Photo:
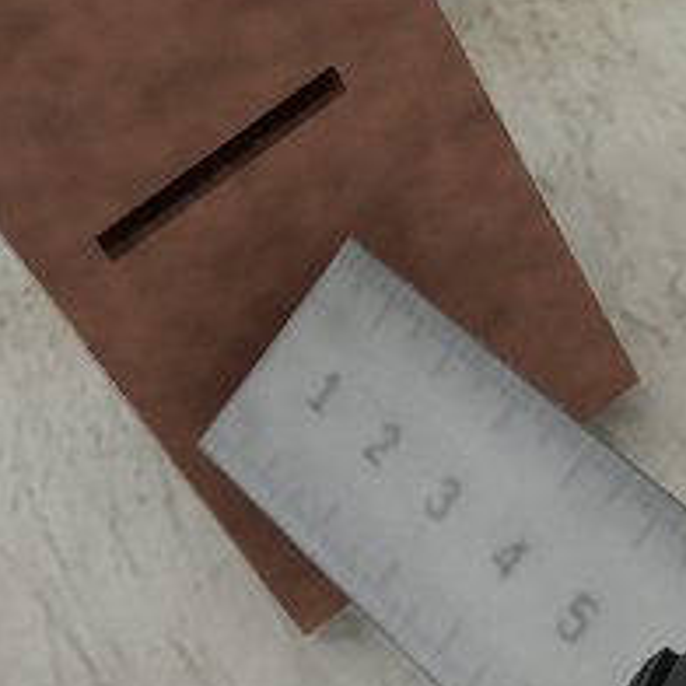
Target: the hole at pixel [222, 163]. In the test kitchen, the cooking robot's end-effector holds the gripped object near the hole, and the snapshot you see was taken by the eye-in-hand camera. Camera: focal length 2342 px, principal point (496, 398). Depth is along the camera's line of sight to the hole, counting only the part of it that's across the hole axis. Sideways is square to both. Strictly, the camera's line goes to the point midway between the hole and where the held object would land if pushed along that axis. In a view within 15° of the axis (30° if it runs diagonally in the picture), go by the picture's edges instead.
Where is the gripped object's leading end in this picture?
(275, 342)
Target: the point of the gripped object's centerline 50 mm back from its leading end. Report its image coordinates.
(582, 618)
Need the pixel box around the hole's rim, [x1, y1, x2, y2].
[94, 64, 348, 263]
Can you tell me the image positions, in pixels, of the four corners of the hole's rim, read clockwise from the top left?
(94, 238), (332, 64), (348, 90), (112, 263)
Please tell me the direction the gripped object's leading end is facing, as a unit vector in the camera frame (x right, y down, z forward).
[-0.57, -0.47, 0.67]
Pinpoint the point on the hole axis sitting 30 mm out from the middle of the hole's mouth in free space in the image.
(359, 297)
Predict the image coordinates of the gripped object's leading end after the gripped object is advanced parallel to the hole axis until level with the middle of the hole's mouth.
(262, 328)
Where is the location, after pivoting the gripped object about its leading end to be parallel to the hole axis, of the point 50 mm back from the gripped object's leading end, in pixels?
(522, 611)
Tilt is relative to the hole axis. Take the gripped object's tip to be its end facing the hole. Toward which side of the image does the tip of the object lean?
Left
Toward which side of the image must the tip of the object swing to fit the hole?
Right
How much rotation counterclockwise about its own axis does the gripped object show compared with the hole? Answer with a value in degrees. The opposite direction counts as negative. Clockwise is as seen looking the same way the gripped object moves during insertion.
19
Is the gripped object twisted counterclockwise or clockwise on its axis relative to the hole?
Counterclockwise
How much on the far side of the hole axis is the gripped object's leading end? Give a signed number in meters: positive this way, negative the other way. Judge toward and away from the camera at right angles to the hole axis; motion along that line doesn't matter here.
0.017
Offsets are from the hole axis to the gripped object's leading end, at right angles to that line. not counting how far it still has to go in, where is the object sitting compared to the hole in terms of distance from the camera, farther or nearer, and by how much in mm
farther, 17 mm
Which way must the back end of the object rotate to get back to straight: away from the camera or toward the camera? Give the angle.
Toward the camera, 7°
